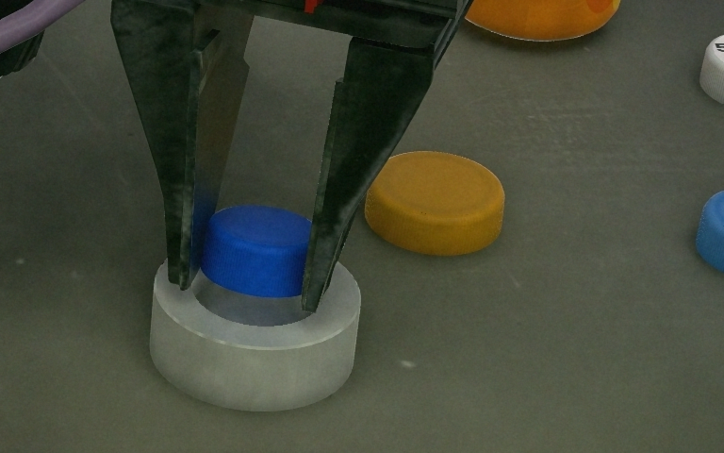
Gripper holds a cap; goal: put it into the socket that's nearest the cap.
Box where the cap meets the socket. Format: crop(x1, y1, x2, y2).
crop(130, 190, 360, 420)
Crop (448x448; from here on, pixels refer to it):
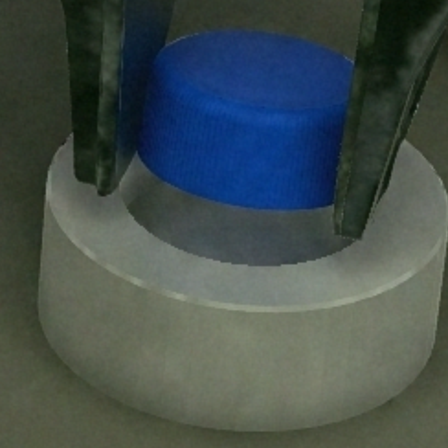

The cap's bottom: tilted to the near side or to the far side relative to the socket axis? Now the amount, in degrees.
10.0° to the near side

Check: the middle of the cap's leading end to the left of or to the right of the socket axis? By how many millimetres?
0.0 mm
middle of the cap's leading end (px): (252,161)
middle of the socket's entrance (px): (249,192)
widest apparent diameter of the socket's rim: 258 px
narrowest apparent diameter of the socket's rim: 142 px
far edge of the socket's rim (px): (256,122)
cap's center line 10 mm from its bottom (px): (262,93)
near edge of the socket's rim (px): (242,264)
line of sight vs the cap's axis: 67.0°
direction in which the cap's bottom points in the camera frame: [-0.15, 0.92, 0.37]
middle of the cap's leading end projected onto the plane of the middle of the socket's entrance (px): (249,190)
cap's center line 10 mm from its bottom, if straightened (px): (258,99)
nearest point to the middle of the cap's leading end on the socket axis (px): (252,163)
